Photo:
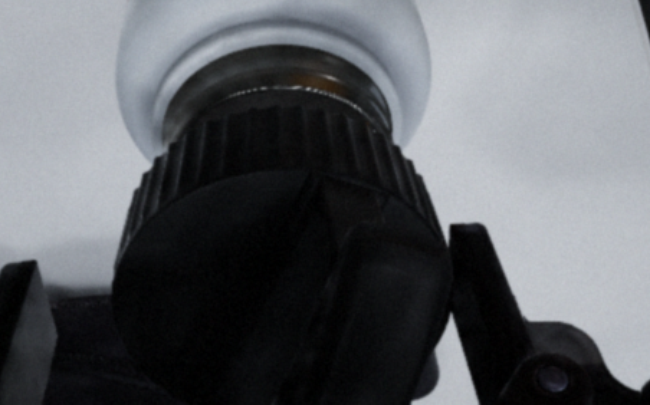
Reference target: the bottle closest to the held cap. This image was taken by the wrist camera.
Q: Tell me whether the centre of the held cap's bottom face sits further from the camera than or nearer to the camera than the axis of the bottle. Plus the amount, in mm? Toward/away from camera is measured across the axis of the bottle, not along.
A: 6.4 mm nearer
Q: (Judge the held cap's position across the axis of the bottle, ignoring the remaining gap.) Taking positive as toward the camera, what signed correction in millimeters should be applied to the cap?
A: -6.4 mm
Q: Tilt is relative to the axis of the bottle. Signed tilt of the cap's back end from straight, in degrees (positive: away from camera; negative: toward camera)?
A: -7.8°
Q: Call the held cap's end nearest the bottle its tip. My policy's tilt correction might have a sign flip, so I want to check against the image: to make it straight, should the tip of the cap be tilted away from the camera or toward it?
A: The tip should be tilted toward the camera.
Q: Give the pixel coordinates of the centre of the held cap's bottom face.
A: (281, 233)
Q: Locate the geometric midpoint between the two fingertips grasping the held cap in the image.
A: (248, 230)
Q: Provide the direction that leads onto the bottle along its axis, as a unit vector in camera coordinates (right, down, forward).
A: [-0.07, -0.59, 0.80]
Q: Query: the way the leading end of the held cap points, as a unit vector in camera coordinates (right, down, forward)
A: [-0.06, -0.48, 0.88]
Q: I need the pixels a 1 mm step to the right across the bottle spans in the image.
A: 4.0
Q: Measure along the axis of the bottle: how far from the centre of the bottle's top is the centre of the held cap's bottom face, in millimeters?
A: 25.3 mm
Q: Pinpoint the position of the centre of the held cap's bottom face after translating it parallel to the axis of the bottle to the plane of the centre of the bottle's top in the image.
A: (276, 156)
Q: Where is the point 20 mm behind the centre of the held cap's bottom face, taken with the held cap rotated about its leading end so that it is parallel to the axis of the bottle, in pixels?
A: (285, 306)
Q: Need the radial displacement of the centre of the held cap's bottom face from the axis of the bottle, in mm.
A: 6.5
